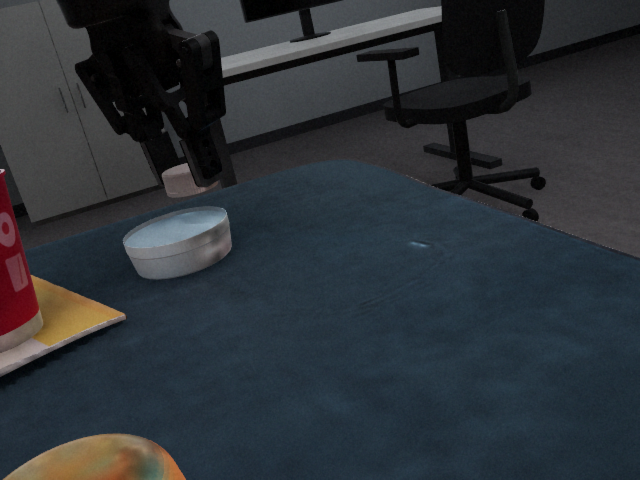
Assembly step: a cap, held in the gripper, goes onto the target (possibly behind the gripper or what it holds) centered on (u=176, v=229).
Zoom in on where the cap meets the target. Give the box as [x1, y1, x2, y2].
[50, 100, 290, 340]
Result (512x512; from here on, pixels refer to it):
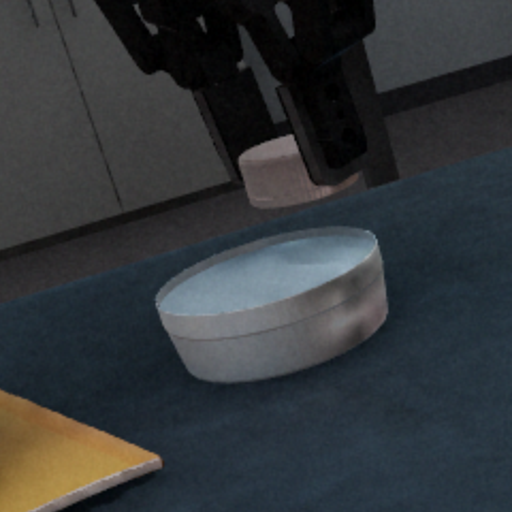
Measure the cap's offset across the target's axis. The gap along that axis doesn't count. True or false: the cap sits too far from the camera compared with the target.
True
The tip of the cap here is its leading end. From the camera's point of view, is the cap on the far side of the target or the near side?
The far side
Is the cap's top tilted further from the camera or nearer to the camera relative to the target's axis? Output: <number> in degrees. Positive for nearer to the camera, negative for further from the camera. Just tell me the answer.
-0.9
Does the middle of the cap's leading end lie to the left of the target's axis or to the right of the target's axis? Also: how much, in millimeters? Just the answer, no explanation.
20.3 mm right
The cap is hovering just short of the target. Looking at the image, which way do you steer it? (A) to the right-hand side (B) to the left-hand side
B
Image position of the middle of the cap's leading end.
(304, 189)
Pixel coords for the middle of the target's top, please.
(269, 277)
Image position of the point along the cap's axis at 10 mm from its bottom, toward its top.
(297, 163)
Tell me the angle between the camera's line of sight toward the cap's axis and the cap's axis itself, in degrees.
77.2
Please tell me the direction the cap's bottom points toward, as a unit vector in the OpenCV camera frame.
[0.20, 0.92, 0.34]
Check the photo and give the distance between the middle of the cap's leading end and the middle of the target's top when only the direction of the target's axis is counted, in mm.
23.8
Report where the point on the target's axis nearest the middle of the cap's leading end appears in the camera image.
(249, 213)
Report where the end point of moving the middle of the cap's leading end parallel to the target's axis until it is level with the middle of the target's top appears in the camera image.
(323, 252)
